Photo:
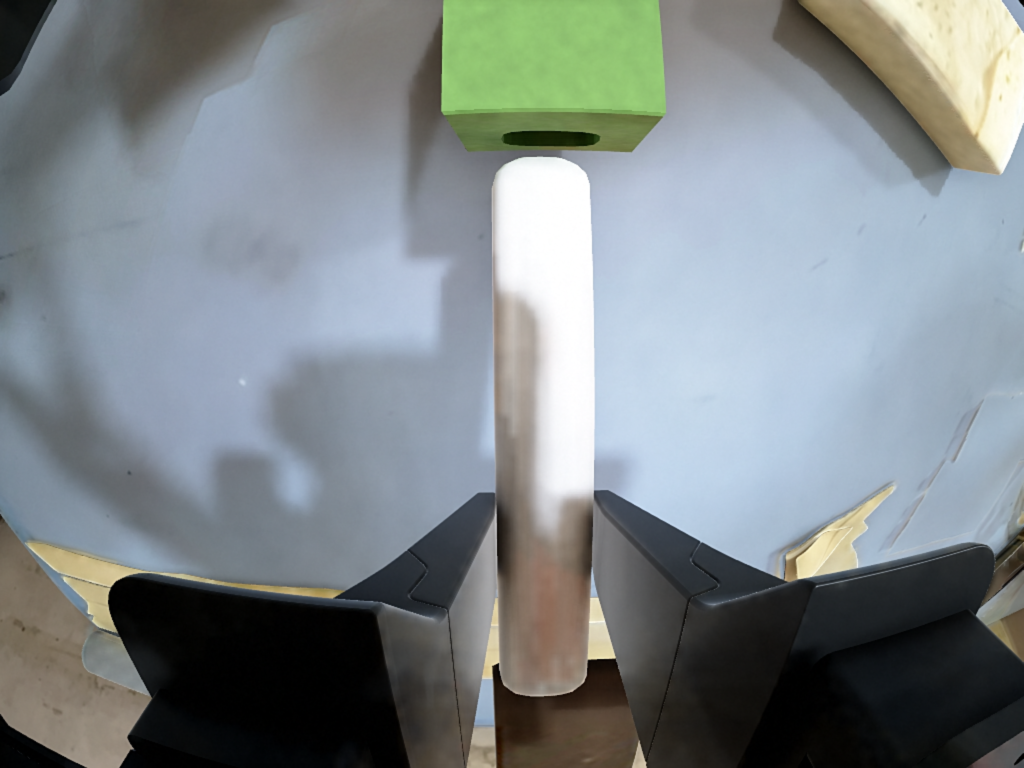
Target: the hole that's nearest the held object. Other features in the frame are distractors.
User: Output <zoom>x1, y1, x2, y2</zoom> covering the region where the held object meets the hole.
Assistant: <zoom>390, 50, 780, 440</zoom>
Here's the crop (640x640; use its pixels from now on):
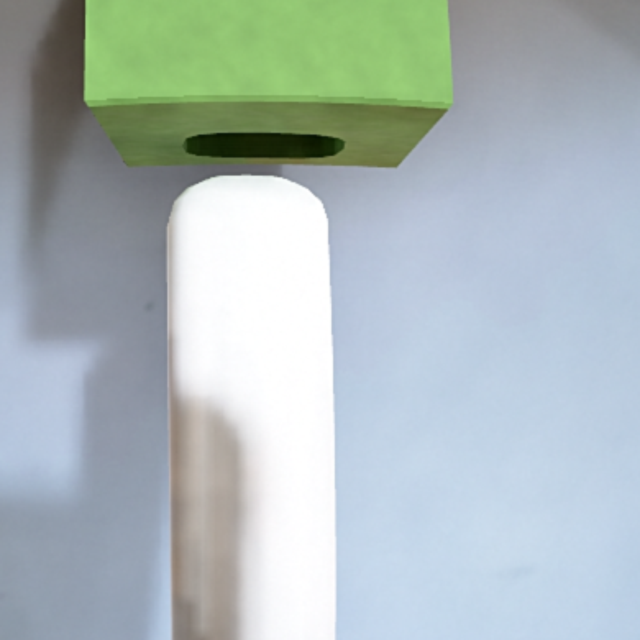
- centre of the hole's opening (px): (263, 146)
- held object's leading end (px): (246, 179)
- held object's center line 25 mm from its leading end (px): (249, 370)
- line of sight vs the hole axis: 76 degrees
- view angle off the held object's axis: 68 degrees
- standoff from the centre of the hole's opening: 4.6 mm
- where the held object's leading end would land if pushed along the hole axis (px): (245, 145)

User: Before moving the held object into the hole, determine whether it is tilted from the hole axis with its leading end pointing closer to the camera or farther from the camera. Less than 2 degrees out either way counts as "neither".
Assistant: farther

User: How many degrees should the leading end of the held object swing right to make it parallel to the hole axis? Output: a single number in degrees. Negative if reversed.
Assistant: 1

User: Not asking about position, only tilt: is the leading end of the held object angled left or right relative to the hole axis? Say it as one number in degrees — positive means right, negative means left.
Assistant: -1
